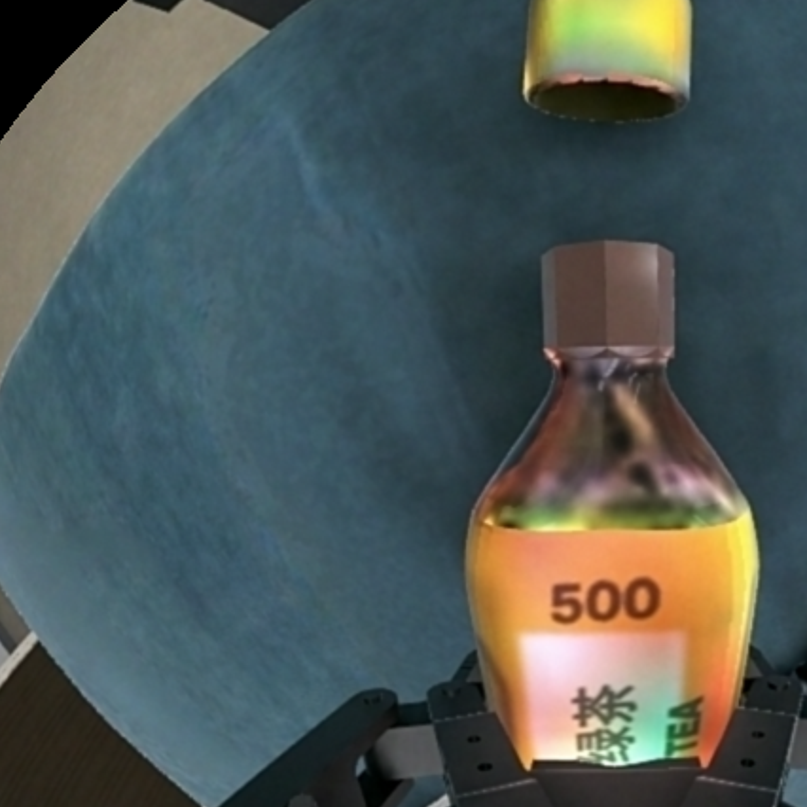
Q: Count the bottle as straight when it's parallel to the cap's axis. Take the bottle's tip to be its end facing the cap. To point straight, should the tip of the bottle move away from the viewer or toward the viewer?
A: toward
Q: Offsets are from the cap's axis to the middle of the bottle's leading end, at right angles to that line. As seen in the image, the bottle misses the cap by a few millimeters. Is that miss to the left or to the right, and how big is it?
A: To the right, 1.6 mm
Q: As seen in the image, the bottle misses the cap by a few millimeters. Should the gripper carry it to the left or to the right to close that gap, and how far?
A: To the left, 1.6 mm
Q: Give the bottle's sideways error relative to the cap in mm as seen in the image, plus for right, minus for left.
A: +1.6 mm
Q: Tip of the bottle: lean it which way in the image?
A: Right
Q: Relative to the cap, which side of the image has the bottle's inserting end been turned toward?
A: Left
